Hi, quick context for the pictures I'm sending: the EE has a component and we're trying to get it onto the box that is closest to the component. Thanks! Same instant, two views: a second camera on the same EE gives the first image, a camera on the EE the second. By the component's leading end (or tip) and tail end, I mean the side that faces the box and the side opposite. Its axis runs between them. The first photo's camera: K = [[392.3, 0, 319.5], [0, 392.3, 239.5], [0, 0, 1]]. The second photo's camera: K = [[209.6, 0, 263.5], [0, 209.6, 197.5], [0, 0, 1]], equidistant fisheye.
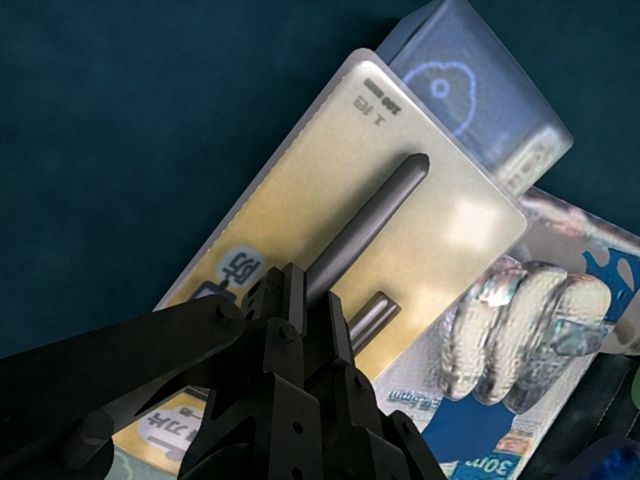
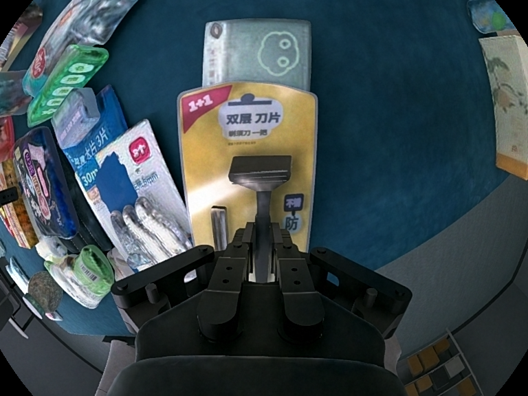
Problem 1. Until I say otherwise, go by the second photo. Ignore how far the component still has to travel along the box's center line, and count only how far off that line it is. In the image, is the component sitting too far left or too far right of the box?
Left

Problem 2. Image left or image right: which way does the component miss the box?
Image left

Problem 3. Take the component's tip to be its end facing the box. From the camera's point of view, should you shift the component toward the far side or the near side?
The near side

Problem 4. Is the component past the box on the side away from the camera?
Yes

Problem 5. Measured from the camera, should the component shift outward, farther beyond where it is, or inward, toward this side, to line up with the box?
Inward

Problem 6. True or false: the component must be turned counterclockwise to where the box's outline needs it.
False

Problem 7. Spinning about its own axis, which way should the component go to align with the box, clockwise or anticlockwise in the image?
It should go clockwise.
